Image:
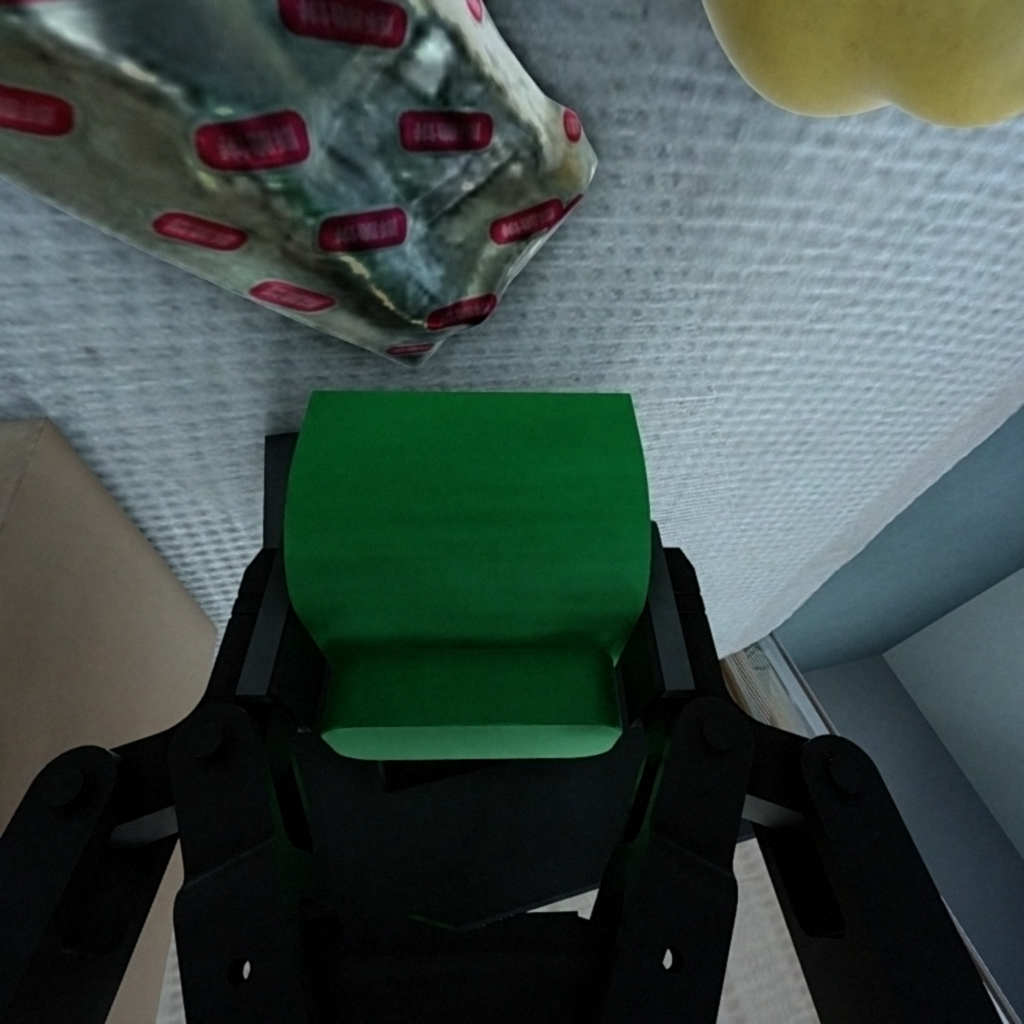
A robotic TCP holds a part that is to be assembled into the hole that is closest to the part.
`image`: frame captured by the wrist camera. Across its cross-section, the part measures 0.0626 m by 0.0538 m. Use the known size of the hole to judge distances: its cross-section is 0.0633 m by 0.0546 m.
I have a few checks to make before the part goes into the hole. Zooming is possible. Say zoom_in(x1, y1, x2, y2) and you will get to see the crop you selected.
zoom_in(240, 480, 770, 1010)
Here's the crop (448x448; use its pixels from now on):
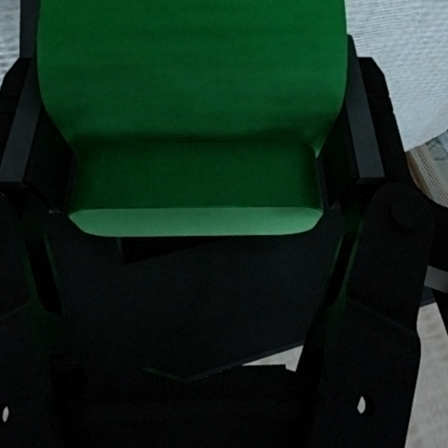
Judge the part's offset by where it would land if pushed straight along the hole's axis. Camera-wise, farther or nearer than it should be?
Nearer
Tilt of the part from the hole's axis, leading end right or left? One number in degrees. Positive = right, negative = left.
2
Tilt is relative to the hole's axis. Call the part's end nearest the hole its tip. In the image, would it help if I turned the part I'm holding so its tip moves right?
No
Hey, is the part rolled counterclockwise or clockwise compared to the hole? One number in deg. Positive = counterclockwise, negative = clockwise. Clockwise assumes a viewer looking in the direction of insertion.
-13
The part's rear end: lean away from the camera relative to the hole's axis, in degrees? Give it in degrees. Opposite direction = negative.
-1
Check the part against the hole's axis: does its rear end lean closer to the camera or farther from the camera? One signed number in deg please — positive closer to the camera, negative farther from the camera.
1
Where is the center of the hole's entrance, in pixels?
[200, 158]
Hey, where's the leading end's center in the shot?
[201, 142]
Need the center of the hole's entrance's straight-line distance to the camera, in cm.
16.6 cm
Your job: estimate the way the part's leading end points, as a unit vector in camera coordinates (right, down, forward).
[-0.03, 0.59, 0.81]
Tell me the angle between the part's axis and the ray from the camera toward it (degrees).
22
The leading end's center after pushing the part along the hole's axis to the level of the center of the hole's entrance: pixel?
[200, 166]
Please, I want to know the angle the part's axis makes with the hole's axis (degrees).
2
